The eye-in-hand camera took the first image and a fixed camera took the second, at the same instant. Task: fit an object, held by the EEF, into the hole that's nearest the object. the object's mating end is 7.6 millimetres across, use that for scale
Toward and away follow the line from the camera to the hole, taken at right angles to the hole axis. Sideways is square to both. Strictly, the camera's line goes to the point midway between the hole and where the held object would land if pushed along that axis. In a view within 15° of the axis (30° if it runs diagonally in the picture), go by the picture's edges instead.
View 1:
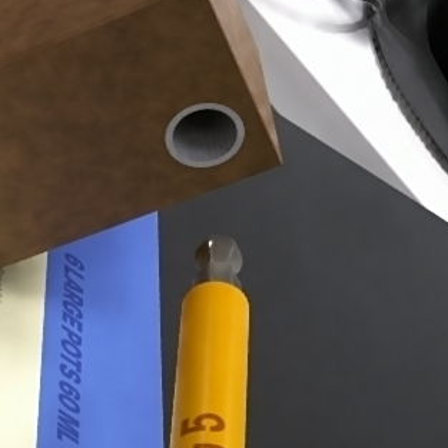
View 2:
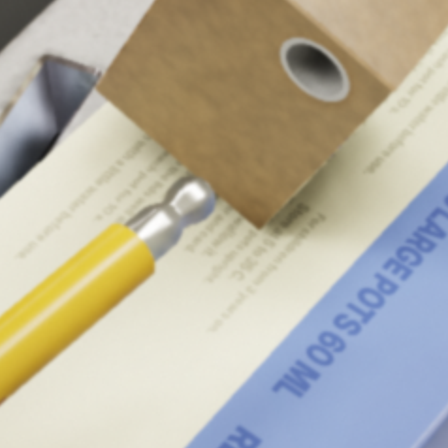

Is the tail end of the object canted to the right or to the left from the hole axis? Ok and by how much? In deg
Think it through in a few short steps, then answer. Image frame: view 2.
Leading end at [204, 188]
20 mm back along its center line: [81, 291]
If it were straight, that would be at [104, 304]
The difference has a component of 25.8 px to the left
At about 8.79 px/mm, that's 25.8 / 8.79 = 2.9 mm
Its tail end leans asin(2.9 / 20) = 8° that way, so its leading end points to the right
Answer: left, 8°
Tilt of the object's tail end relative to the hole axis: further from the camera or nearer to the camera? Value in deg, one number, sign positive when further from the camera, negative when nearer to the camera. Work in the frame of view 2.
5
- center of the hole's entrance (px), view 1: [204, 135]
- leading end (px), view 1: [219, 248]
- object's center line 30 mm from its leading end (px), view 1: [208, 410]
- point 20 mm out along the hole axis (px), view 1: [220, 234]
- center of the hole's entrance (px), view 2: [314, 70]
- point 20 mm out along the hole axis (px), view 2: [224, 174]
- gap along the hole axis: 23.1 mm
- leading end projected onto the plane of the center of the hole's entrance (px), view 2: [309, 67]
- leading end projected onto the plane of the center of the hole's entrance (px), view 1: [200, 132]
